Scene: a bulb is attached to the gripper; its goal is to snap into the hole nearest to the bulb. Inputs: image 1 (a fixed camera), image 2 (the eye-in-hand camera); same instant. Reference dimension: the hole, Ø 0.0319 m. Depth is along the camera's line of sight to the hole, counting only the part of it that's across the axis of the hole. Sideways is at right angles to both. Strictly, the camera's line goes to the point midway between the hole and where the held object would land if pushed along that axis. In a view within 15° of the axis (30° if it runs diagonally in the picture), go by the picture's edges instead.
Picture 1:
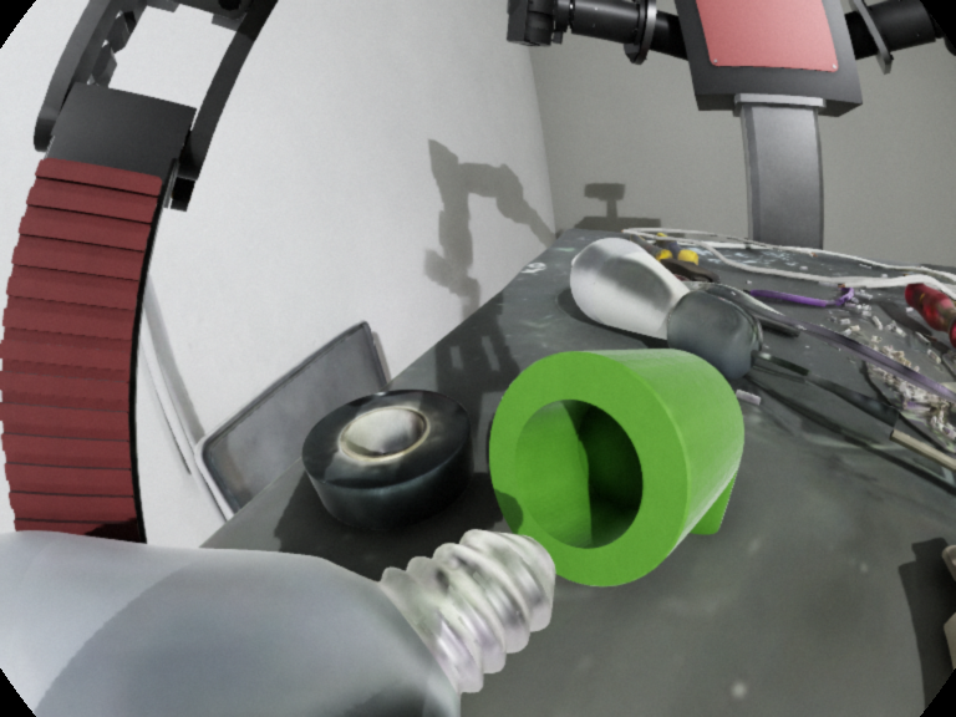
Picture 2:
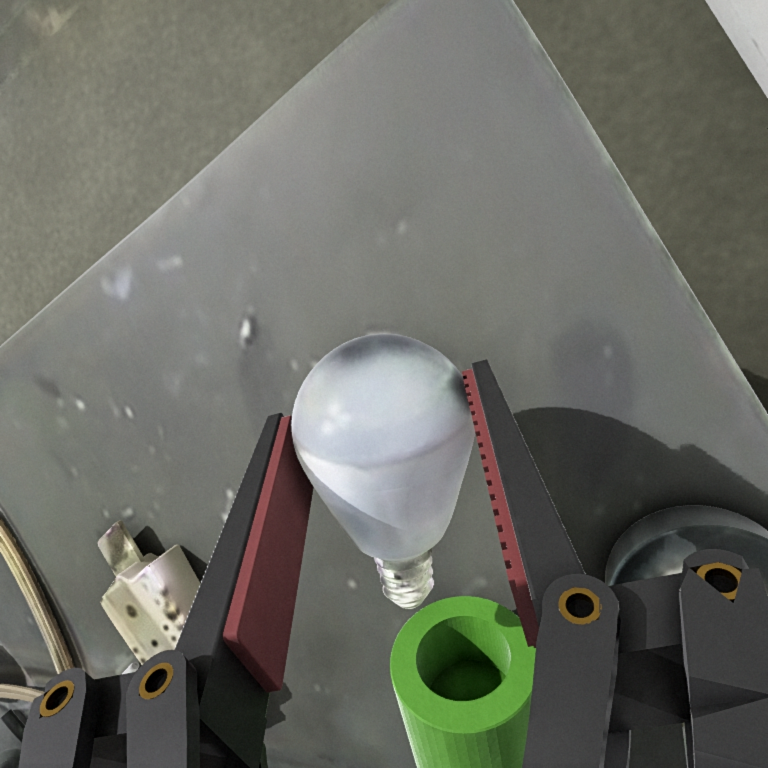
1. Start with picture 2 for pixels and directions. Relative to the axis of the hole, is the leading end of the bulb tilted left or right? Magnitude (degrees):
3.3 deg left

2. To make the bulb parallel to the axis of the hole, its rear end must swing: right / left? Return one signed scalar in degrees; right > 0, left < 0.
-3.3

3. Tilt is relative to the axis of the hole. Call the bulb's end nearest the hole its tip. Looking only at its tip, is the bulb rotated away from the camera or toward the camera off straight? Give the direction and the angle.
Toward the camera, 12.5°

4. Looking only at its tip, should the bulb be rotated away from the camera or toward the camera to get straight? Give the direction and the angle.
Away from the camera, 12.5°

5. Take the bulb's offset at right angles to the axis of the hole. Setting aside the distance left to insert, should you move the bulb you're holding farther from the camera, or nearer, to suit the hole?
Nearer
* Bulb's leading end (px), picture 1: (538, 554)
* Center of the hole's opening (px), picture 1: (571, 476)
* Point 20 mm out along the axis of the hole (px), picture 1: (499, 505)
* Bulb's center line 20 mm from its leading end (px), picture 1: (415, 638)
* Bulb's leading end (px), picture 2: (411, 603)
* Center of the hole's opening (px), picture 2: (462, 655)
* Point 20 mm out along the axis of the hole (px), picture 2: (454, 614)
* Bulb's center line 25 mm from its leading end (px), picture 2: (399, 534)
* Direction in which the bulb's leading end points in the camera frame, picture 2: [0.15, 0.96, 0.24]
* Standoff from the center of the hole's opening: 0.0252 m
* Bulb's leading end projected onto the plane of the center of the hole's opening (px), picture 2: (423, 654)
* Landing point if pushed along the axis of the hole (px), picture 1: (628, 500)
